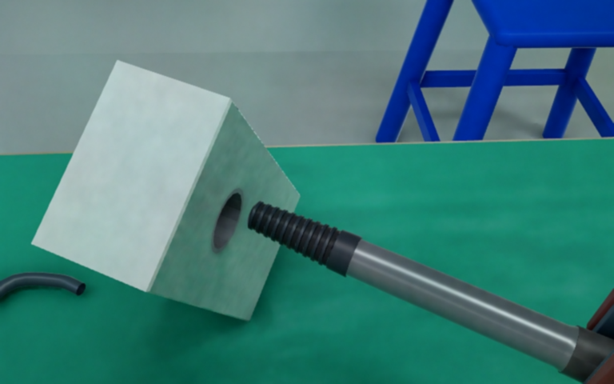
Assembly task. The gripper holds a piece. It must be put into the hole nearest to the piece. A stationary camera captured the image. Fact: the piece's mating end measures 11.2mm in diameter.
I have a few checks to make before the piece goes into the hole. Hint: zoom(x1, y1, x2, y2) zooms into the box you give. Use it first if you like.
zoom(150, 120, 340, 310)
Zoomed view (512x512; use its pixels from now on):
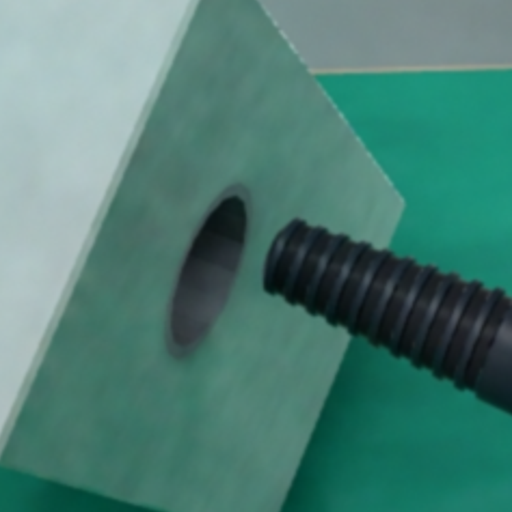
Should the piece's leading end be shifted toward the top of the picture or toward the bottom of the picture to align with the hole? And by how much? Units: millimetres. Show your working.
Leading end at [274, 252], hole at [209, 271]
Gap along the axis ≈ 7.7 mm
Pushed straight in, it lands at [209, 227]
Its miss has a component of 40.7 px toward the top of the picture
Scale that way ≈ 9.45 px/mm
Offset = 40.7 / 9.45 = 4.3 mm
Answer: Down, 4.3 mm
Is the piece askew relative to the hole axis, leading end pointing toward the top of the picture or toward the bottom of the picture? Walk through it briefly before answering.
Leading end at [274, 252]
20 mm back along its center line: [450, 326]
If it were straight, that would be at [452, 318]
The difference has a component of 8.4 px toward the bottom of the picture
At about 9.83 px/mm, that's 8.4 / 9.83 = 0.9 mm
Its tail end leans asin(0.9 / 20) = 3° that way, so its leading end points toward the top of the picture
Answer: Up
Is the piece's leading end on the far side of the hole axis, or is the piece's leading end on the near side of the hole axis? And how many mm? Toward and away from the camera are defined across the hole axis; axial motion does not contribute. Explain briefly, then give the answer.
Leading end at [274, 252], hole at [209, 271]
Gap along the axis ≈ 7.7 mm
Pushed straight in, it lands at [209, 227]
Its miss has a component of 16.1 px to the near side
Scale that way ≈ 3.05 px/mm
Offset = 16.1 / 3.05 = 5.3 mm
Answer: Near side, 5.3 mm
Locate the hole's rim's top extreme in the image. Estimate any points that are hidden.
[238, 195]
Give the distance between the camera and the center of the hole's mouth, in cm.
21.3 cm
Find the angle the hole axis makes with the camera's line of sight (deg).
71 deg
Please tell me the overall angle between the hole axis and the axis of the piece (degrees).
4 deg
